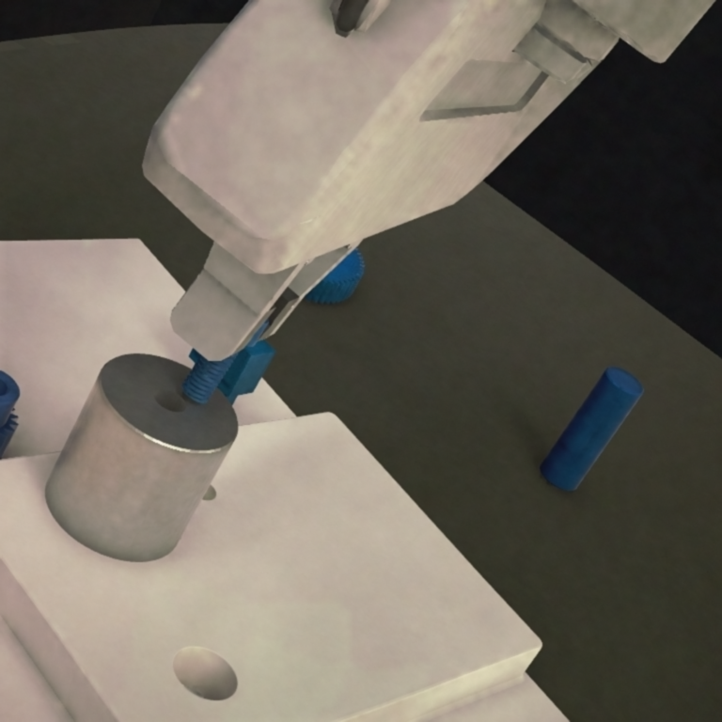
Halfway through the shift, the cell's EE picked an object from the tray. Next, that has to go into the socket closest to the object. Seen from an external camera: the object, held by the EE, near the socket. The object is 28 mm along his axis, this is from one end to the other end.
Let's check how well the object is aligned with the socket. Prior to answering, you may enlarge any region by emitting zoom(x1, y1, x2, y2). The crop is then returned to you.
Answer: zoom(140, 320, 280, 460)
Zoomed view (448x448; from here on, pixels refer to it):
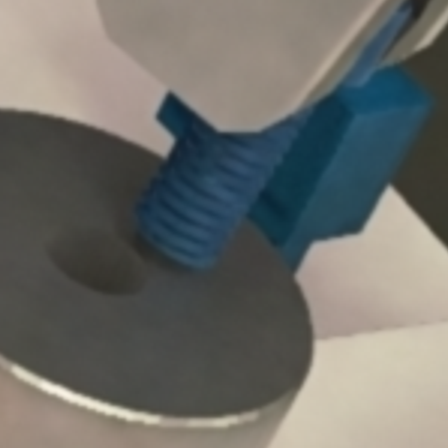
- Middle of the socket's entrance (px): [97, 259]
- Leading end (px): [171, 239]
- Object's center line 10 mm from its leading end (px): [232, 141]
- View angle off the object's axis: 67.7°
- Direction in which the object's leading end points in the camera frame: [-0.53, 0.79, 0.31]
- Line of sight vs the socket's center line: 57.8°
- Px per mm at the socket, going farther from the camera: 6.7
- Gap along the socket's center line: 1 mm
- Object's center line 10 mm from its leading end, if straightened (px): [220, 145]
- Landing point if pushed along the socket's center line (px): [165, 249]
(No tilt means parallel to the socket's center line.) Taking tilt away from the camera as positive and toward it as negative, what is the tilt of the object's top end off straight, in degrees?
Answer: +9.3°
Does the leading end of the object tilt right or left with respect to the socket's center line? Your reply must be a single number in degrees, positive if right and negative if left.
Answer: -4.1
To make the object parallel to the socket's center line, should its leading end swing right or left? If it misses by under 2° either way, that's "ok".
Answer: Right
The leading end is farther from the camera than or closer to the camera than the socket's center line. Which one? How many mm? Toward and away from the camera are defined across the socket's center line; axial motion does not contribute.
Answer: 6 mm farther
